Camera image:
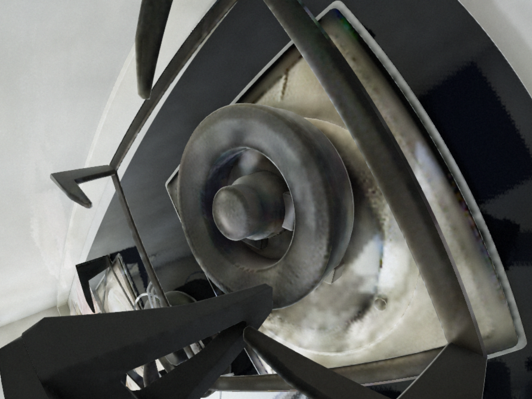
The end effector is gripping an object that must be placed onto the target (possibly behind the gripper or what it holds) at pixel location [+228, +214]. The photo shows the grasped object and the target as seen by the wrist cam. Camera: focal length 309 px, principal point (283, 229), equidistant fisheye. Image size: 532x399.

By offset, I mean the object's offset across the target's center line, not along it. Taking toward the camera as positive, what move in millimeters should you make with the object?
8 mm

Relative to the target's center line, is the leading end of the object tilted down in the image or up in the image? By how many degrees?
0°

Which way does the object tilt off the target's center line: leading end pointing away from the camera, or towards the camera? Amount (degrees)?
1° away

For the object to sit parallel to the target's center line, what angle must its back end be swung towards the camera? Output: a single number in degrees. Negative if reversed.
-1

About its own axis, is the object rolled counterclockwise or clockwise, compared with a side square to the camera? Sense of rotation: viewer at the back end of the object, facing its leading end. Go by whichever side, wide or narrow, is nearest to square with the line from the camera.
counterclockwise

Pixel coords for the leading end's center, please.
(216, 226)

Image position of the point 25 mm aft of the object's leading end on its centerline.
(182, 236)

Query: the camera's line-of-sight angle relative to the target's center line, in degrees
49

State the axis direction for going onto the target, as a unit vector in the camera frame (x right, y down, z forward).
[0.60, -0.24, 0.77]

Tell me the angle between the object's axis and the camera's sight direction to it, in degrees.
50

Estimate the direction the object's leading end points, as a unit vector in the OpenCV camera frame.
[0.58, -0.23, 0.78]

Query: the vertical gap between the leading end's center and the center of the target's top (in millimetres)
4

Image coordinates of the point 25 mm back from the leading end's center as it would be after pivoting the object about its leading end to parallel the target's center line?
(182, 237)

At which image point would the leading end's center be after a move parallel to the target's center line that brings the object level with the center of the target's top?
(221, 224)
